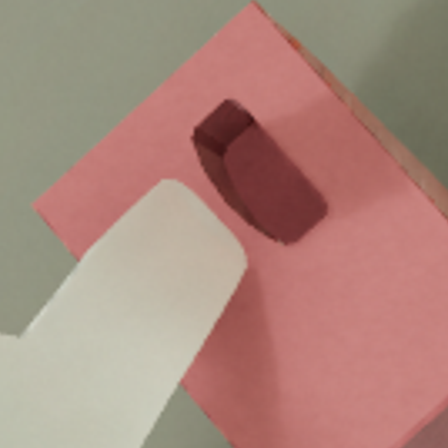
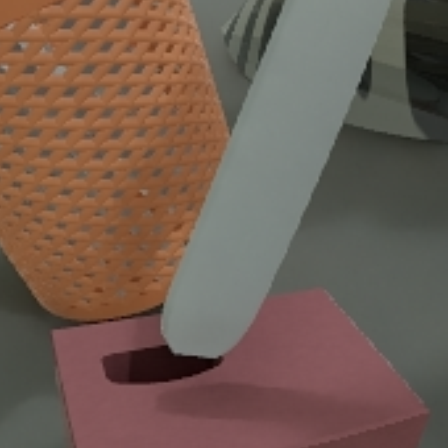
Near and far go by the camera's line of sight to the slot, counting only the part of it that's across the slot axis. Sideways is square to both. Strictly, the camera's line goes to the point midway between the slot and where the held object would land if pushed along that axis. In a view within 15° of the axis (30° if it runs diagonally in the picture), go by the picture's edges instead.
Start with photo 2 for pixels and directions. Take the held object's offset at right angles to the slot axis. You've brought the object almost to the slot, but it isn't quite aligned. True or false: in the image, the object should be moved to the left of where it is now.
True
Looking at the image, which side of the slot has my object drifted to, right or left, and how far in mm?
Right, 4 mm
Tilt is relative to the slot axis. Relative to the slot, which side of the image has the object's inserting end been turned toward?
Left
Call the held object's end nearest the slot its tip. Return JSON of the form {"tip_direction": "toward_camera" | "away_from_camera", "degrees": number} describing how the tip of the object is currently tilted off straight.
{"tip_direction": "toward_camera", "degrees": 5.1}
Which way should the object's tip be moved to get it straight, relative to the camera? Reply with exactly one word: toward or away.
away
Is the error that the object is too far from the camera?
No
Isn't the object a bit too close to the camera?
Yes
